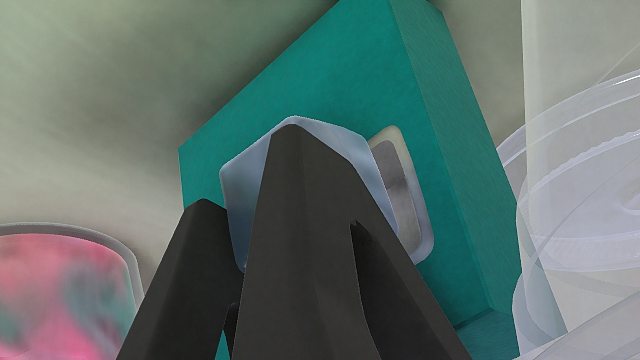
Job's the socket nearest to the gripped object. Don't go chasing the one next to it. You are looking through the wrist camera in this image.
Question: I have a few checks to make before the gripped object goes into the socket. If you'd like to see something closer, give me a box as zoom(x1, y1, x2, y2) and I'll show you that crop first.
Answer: zoom(160, 30, 490, 360)
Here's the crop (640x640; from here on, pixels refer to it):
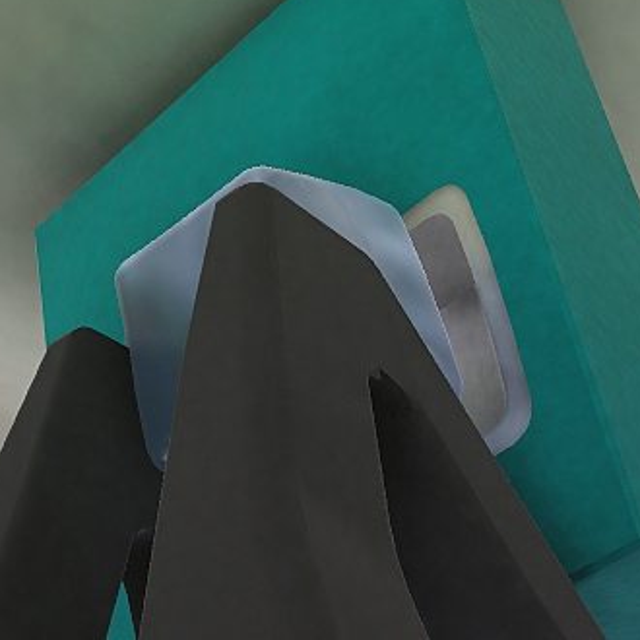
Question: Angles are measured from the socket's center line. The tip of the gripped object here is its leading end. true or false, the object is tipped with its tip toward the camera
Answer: false
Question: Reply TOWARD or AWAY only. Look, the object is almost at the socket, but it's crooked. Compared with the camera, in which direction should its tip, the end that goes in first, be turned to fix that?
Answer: TOWARD
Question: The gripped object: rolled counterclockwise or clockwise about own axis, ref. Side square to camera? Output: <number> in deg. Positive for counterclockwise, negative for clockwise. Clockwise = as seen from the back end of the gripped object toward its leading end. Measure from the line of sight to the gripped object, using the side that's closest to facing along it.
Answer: 36
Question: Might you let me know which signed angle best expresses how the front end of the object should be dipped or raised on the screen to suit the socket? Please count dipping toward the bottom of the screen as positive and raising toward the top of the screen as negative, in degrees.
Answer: +5°
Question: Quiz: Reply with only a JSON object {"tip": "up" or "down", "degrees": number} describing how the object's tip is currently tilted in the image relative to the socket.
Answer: {"tip": "up", "degrees": 5}
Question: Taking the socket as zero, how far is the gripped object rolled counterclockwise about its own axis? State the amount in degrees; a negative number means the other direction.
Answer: -3
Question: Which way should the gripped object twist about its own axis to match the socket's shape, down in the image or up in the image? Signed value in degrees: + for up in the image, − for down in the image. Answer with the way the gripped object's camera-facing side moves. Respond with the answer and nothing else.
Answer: 3
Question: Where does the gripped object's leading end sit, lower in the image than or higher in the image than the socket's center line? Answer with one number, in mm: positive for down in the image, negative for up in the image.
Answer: -0.6
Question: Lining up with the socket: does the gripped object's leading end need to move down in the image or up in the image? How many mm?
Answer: Down, 0.6 mm
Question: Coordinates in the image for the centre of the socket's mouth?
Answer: (385, 369)
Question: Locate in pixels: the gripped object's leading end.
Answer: (357, 350)
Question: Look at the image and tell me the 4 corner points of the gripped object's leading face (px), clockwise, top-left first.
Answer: (252, 306), (412, 201), (479, 402), (303, 498)
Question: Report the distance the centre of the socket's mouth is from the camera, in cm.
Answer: 12.2 cm
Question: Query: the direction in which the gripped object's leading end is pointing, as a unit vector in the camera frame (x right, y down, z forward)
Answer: [0.65, 0.17, 0.74]
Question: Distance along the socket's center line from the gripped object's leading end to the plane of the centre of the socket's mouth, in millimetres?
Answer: 3.5 mm
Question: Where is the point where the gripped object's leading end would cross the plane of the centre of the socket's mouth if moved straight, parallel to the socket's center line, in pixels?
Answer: (387, 362)
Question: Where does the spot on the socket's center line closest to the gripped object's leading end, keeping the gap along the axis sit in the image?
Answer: (355, 358)
